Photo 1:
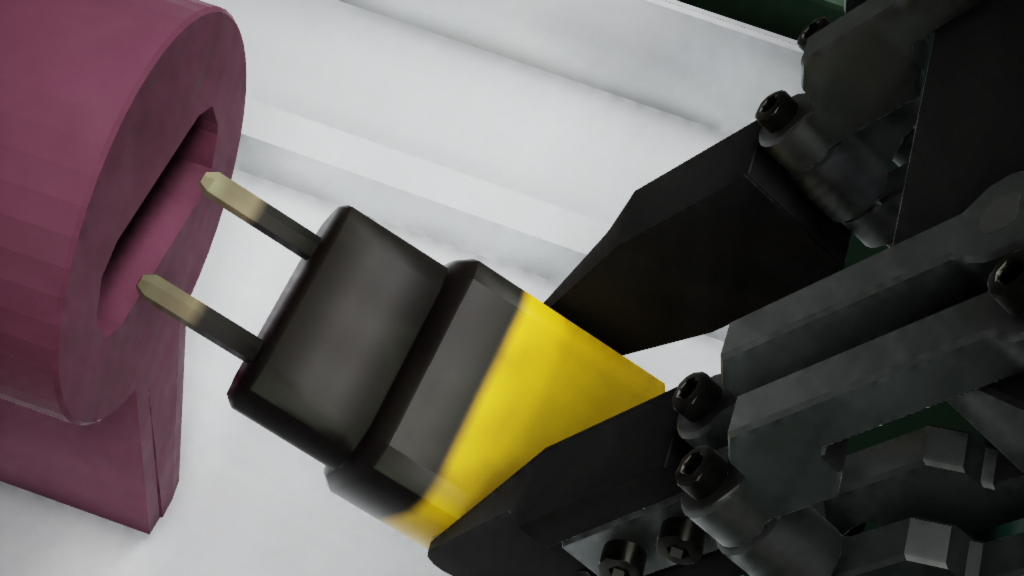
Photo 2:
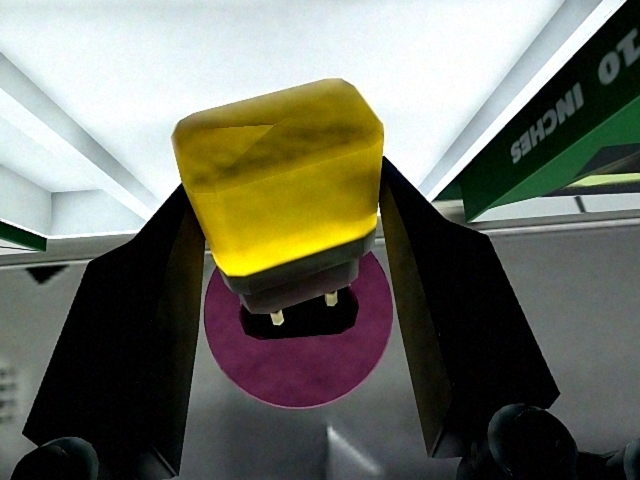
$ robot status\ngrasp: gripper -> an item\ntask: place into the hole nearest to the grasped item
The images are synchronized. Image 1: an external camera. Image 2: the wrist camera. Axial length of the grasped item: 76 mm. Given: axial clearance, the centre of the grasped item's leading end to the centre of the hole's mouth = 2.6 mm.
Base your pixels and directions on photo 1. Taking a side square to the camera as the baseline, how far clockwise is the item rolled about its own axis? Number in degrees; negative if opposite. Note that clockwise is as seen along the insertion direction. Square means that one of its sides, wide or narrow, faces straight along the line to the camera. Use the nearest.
21
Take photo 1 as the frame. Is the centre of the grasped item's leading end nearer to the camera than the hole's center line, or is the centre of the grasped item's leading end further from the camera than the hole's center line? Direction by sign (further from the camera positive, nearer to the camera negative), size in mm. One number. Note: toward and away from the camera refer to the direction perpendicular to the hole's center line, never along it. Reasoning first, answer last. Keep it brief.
Leading end at [171, 228], hole at [160, 219]
Gap along the axis ≈ 2.6 mm
Pushed straight in, it lands at [154, 222]
Its miss has a component of 5.1 px nearer to the camera
Scale that way ≈ 2.11 px/mm
Offset = 5.1 / 2.11 = 2.4 mm
So: -2.4
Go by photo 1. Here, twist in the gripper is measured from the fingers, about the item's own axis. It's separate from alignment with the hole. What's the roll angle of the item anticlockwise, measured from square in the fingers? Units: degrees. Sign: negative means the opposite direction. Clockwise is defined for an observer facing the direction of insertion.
16
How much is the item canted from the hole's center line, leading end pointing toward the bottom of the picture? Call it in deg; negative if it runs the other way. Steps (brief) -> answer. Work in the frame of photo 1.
Leading end at [171, 228]
50 mm back along its center line: [461, 410]
If it were straight, that would be at [507, 343]
The difference has a component of 81.9 px toward the bottom of the picture
At about 7.0 px/mm, that's 81.9 / 7.0 = 11.7 mm
Its tail end leans asin(11.7 / 50) = 14° that way, so its leading end points toward the top of the picture
So: -14
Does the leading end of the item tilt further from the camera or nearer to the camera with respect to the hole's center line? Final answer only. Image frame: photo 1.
Nearer
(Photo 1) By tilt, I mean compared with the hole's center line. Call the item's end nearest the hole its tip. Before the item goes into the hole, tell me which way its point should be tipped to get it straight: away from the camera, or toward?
Away
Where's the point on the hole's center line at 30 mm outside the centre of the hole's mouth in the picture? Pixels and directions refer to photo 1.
[358, 286]
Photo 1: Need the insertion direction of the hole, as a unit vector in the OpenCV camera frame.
[-0.94, -0.32, 0.08]
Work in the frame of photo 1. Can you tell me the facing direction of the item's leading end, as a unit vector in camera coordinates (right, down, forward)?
[-0.81, -0.53, -0.26]
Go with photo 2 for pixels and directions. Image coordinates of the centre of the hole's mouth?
[298, 309]
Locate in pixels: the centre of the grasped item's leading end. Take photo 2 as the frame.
[305, 312]
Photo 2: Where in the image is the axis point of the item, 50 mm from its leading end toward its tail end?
[289, 213]
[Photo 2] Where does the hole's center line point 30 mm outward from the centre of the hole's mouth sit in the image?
[295, 303]
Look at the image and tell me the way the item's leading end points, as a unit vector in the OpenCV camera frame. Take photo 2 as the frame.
[0.05, 0.59, 0.81]
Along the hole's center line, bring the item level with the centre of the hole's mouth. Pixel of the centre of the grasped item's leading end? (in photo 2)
[305, 313]
